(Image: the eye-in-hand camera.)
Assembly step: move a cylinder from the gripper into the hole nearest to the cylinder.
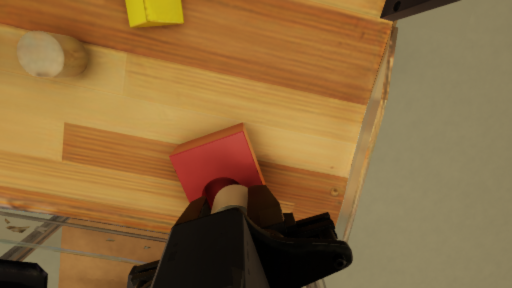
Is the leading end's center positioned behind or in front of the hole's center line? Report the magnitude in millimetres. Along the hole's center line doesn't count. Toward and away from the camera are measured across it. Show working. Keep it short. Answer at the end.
Leading end at (235, 204), hole at (223, 197)
Gap along the axis ≈ 18.0 mm
Pushed straight in, it lands at (236, 193)
Its miss has a component of 5.7 px toward the viewer
Scale that way ≈ 1.32 px/mm
Offset = 5.7 / 1.32 = 4.3 mm
Answer: 4.3 mm in front

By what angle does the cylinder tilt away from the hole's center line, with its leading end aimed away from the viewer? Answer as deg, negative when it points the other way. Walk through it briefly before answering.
Leading end at (235, 204)
10 mm back along its center line: (235, 212)
If it were straight, that would be at (235, 212)
The difference has a component of 0.1 px toward the viewer
At about 1.5 px/mm, that's 0.1 / 1.5 = 0.1 mm
Its back end leans asin(0.1 / 10) = 1° that way, so its leading end points away from the viewer
Answer: 1
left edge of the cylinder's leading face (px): (213, 202)
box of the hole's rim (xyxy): [201, 177, 245, 217]
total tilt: 1 deg
